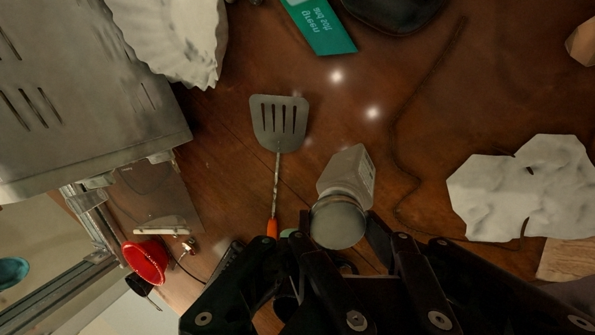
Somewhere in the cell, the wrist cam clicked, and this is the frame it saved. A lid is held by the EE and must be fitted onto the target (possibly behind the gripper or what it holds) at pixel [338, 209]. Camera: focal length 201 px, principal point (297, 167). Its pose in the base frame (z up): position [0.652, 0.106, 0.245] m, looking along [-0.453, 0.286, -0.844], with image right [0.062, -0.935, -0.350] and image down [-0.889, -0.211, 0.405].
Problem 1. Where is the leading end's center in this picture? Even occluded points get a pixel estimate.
(335, 218)
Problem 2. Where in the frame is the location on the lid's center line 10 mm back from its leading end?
(337, 225)
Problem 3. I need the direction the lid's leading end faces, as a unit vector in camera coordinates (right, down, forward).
[0.01, -0.32, 0.95]
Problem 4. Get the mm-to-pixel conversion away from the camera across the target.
1.0
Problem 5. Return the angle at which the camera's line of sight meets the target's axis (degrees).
37°
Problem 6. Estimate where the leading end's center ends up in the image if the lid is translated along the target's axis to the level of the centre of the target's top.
(338, 209)
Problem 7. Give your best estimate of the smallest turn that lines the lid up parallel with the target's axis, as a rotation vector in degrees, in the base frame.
[-19, -8, 0]
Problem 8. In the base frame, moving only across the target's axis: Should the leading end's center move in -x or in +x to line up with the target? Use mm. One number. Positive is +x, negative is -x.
0.0
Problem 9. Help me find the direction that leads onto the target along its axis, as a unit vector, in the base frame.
[0.00, 0.00, -1.00]
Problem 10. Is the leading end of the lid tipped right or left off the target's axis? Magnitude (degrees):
left, 19°
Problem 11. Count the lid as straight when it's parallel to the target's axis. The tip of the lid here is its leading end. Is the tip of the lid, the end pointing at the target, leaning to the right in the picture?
No
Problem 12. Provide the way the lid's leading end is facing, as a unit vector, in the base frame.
[-0.14, 0.33, -0.93]
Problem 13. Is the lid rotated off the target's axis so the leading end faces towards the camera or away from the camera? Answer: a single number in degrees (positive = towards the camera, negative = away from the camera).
-10
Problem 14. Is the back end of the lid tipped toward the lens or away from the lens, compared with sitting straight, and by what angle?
Toward the lens, 10°
